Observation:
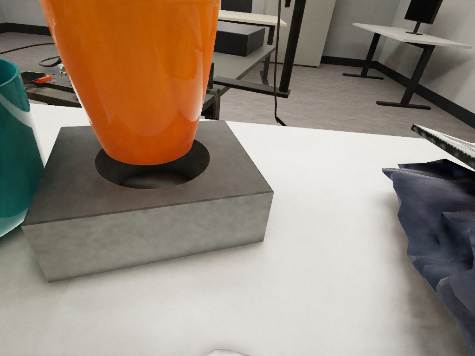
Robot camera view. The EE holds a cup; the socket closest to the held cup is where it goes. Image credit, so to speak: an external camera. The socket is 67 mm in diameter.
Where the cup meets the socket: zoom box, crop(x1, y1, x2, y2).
crop(0, 0, 290, 290)
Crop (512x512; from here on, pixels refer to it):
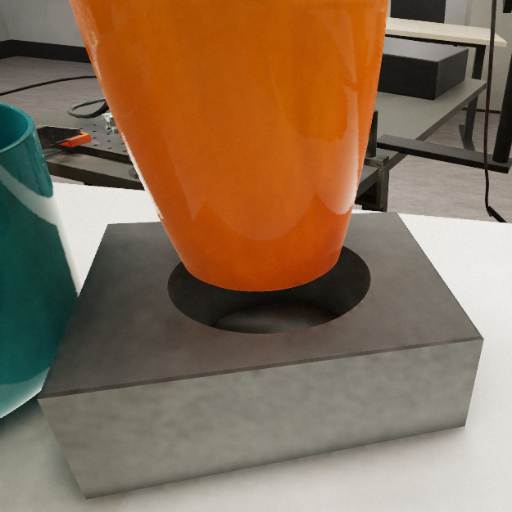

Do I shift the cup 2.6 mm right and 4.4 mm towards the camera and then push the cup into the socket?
Yes. It's already straight, so go ahead.
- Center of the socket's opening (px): [274, 275]
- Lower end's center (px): [264, 254]
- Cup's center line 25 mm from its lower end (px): [257, 184]
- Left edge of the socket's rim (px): [168, 281]
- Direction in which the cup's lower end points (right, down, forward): [-0.09, 0.82, 0.56]
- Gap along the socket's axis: 6.1 mm
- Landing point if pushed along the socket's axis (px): [265, 269]
